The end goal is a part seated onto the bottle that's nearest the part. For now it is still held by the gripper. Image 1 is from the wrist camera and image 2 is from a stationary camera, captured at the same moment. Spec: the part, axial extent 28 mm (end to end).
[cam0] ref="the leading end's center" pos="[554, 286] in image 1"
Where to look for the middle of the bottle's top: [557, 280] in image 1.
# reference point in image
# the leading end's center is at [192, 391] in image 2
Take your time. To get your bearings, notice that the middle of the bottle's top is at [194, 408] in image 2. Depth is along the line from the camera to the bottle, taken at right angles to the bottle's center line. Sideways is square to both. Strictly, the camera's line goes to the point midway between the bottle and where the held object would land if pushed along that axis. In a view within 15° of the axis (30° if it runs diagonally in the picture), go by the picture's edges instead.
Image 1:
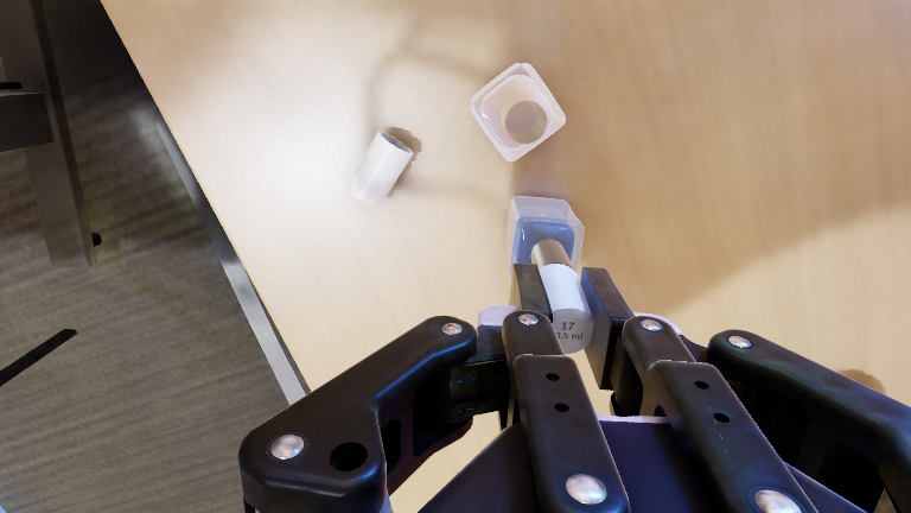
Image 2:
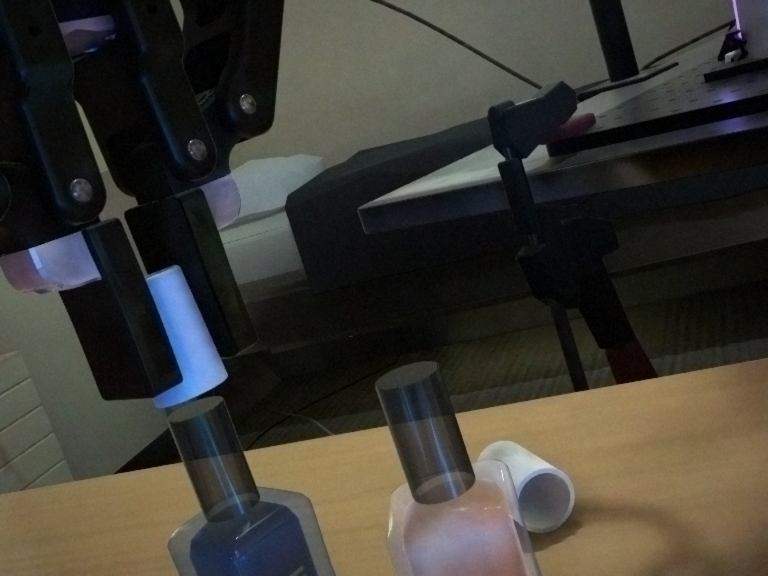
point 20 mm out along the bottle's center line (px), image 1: [567, 305]
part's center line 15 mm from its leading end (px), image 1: [560, 309]
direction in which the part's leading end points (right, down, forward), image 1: [0.04, -0.42, 0.91]
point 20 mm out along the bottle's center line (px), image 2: [162, 325]
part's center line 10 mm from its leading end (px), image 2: [174, 350]
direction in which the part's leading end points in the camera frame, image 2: [0.37, 0.92, 0.14]
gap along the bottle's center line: 3 mm
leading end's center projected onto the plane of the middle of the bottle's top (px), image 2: [197, 405]
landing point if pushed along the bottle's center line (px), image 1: [552, 282]
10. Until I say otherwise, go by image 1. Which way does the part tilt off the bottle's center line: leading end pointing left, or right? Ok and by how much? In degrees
2° right
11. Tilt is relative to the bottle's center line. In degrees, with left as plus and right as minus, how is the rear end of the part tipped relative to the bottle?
+2°
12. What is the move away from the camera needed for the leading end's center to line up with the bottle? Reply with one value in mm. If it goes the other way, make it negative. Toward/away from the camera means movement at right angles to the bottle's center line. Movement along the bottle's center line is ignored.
0
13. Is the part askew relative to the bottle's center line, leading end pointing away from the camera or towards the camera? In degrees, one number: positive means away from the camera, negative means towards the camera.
-4
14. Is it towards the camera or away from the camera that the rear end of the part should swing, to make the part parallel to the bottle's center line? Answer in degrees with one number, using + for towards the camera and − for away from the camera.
+4
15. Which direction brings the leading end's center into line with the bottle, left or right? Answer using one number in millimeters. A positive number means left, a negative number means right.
-2
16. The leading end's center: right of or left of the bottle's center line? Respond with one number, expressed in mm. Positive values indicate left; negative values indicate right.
+2
